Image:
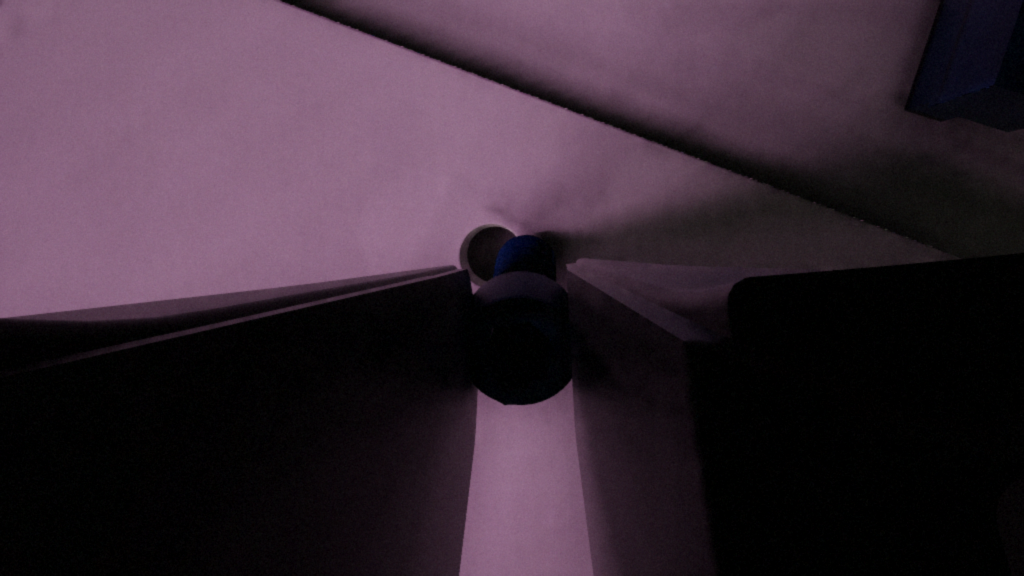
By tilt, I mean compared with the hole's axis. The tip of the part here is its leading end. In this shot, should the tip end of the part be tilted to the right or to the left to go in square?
It should be tilted to the left.
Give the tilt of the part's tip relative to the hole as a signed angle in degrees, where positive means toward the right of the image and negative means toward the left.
+2°
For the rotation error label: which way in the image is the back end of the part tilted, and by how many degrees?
Left, 2°
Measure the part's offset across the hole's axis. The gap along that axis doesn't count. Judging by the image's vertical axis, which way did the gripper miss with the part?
Down
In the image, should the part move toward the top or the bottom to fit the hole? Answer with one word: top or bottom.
top
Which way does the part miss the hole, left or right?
right
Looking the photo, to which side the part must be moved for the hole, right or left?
Left
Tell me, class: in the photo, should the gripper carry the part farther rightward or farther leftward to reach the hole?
It should carry it farther leftward.
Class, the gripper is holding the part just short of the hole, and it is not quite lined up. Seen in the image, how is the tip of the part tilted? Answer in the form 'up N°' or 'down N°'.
up 18°
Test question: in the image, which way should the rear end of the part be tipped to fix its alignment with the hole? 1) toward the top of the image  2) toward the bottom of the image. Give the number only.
1
